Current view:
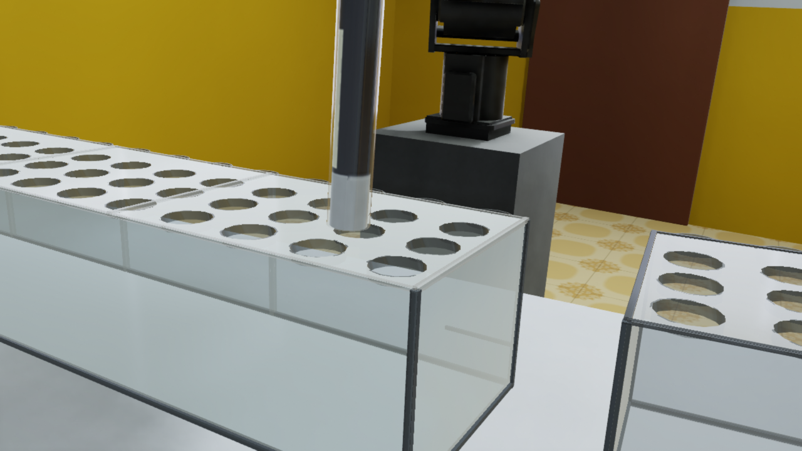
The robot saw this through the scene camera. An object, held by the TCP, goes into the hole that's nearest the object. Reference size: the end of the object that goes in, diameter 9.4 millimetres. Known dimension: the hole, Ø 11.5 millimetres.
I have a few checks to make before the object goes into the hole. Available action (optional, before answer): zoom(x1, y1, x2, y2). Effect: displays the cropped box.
zoom(260, 60, 470, 270)
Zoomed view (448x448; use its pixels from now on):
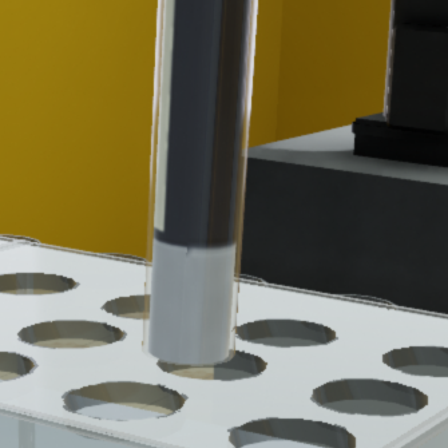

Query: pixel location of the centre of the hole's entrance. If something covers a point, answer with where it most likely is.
(212, 364)

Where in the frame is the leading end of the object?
(188, 351)

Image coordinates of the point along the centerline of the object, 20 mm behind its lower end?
(198, 158)

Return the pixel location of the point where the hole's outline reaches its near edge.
(212, 381)

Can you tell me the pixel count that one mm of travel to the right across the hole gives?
9.5

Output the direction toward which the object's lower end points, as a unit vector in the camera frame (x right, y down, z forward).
[-0.08, 0.95, 0.30]

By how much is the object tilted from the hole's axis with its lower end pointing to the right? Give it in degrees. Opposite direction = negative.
-1

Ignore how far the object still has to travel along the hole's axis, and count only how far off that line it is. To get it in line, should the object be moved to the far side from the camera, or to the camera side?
To the far side from the camera, 4.2 mm.

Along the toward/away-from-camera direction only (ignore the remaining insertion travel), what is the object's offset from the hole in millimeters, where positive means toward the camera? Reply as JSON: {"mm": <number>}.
{"mm": 4.2}

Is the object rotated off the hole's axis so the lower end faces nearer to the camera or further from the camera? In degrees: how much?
Further, 1°

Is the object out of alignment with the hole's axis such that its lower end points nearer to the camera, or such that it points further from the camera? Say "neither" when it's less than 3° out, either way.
neither
